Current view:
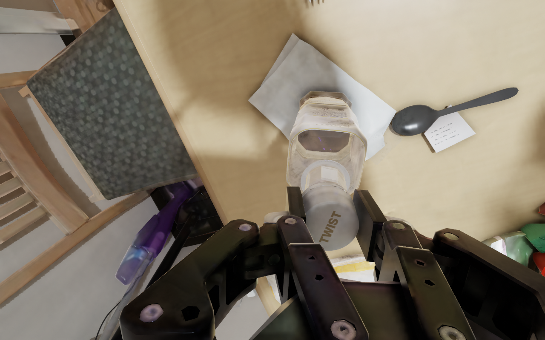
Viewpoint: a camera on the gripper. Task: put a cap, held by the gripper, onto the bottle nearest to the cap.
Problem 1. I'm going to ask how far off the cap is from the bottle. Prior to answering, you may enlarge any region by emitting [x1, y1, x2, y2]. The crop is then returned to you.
[280, 160, 380, 260]
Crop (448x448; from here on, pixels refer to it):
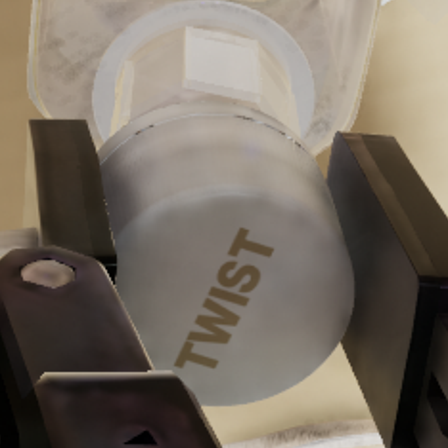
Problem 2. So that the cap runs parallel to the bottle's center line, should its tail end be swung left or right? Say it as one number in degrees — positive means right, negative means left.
-8
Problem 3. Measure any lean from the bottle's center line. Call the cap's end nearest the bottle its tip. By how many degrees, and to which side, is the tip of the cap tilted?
8° to the left
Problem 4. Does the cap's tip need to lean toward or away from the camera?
It needs to lean toward the camera.
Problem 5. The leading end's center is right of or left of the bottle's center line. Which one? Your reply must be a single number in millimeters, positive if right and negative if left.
-0.3
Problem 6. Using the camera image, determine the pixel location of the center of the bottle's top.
(201, 166)
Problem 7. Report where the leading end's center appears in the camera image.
(199, 213)
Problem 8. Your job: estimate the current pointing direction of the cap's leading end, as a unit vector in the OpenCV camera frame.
[0.02, -0.36, 0.93]
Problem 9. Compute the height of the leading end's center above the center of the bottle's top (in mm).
12.2 mm
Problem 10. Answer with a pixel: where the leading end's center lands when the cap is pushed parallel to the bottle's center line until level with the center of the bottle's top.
(199, 167)
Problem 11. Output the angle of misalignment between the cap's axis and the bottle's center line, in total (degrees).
8°
